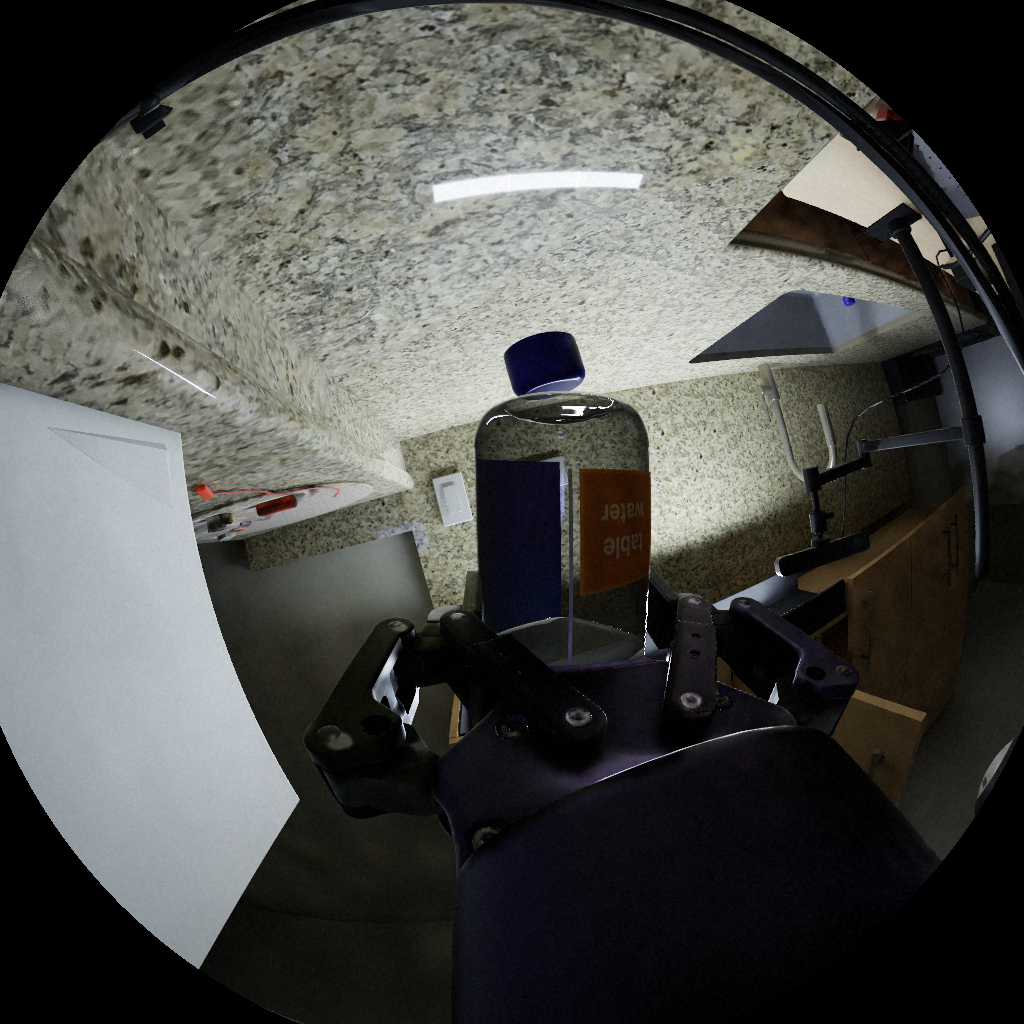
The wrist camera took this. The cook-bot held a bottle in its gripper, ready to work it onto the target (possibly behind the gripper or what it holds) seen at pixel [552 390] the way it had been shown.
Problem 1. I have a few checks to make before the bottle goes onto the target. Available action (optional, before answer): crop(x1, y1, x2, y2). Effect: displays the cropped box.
crop(410, 330, 760, 680)
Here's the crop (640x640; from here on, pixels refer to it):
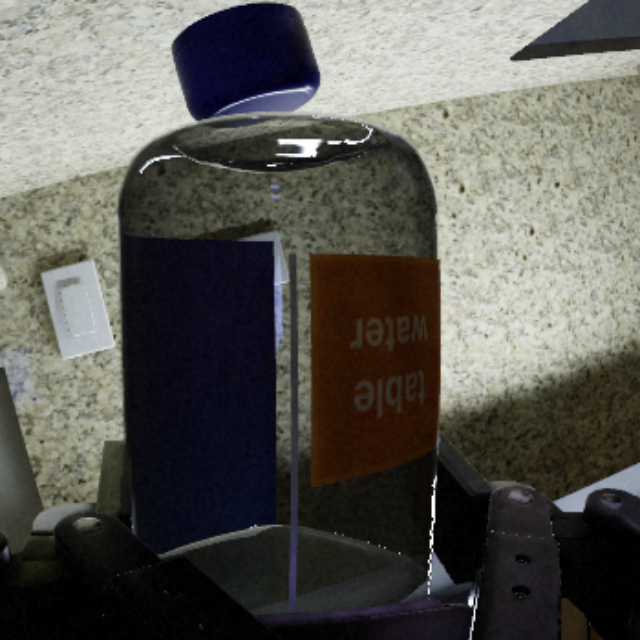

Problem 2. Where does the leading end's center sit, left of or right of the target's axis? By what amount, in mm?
right, 1.7 mm

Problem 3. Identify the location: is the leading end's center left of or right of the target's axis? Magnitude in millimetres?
right, 1.7 mm

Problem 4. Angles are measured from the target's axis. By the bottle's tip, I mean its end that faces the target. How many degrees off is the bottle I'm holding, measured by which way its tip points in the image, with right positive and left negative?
13.7°

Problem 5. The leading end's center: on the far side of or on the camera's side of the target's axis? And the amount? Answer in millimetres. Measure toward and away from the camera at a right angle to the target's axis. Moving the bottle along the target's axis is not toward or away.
0.0 mm

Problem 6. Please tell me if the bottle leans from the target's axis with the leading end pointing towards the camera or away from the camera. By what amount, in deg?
towards, 0.3°

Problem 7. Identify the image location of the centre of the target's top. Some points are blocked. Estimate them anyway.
[259, 111]

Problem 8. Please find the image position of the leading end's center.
[275, 139]

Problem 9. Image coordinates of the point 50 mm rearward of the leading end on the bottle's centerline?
[280, 367]

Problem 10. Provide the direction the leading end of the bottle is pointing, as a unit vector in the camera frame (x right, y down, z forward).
[-0.02, -1.00, -0.06]

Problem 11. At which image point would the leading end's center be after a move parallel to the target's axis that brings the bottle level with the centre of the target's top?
[267, 109]
